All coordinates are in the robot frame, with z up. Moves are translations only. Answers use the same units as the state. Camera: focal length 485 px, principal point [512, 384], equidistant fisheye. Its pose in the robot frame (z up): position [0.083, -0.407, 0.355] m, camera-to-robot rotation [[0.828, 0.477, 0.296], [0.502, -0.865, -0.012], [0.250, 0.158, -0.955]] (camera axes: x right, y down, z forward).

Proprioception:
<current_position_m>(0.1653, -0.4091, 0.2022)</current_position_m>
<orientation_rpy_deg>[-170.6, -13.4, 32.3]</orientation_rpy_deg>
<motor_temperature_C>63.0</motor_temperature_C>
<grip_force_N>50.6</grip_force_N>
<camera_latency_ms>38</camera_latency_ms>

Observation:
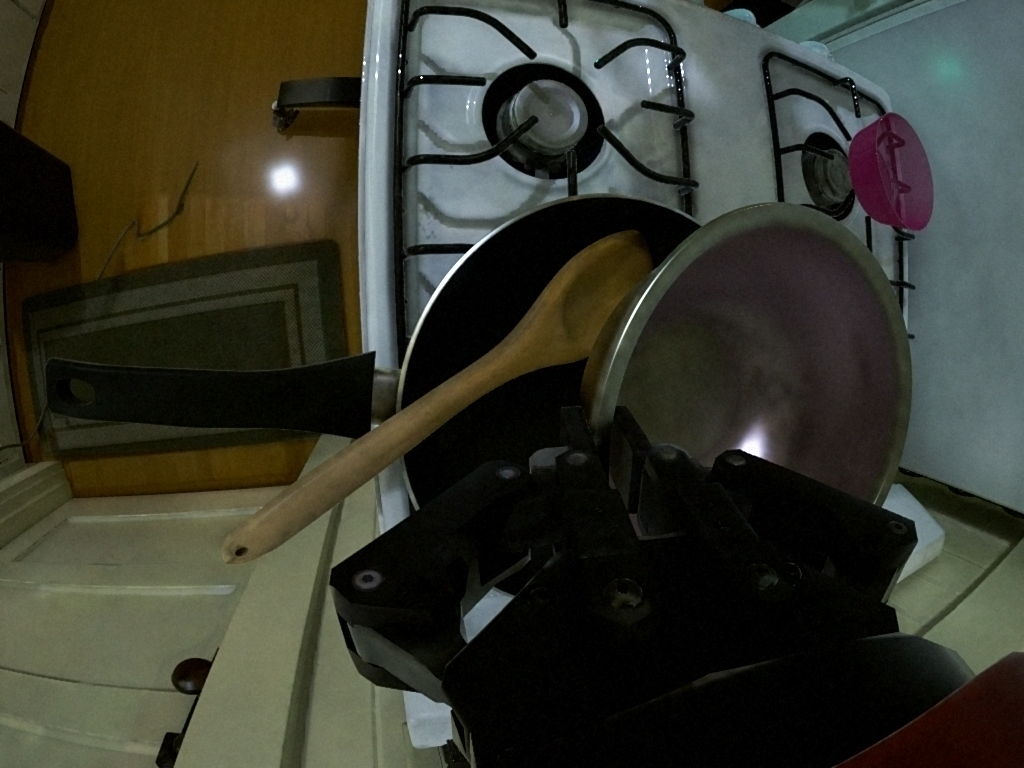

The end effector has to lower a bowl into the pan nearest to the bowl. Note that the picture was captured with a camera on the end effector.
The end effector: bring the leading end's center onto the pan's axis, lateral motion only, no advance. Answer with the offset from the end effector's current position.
(-0.0055, -0.0254, 0.0000)

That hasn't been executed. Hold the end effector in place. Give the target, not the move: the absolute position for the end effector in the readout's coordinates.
(0.1653, -0.4091, 0.2022)

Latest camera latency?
38 ms
